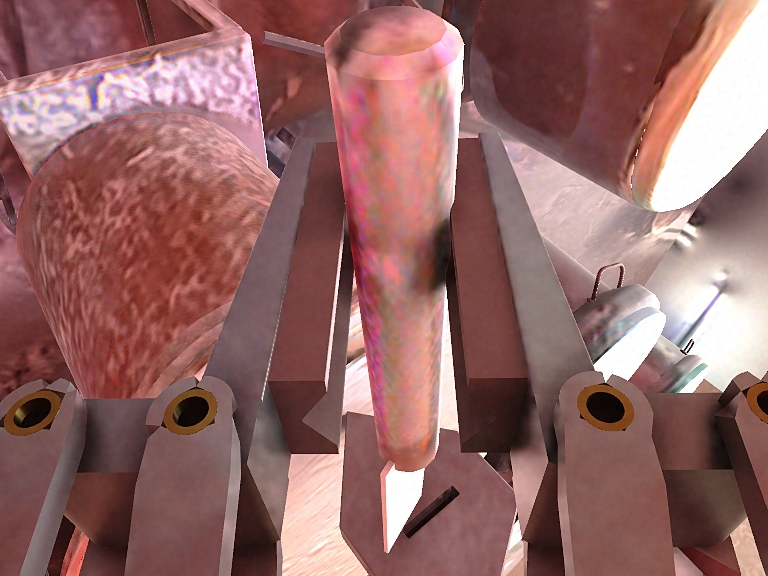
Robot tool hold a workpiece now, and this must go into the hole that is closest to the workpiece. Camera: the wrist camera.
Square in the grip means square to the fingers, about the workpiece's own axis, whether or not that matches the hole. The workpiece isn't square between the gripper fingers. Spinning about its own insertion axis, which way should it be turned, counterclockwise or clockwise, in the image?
counterclockwise
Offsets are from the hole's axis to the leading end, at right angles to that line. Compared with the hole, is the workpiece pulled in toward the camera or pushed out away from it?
Pulled in
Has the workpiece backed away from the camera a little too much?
No
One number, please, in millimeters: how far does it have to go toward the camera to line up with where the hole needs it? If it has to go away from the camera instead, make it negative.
-10.3 mm
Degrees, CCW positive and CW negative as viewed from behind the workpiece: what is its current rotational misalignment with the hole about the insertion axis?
19°
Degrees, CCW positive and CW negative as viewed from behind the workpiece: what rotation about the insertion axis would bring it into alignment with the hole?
-19°
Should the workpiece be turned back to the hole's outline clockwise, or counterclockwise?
clockwise
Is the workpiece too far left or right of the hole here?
left
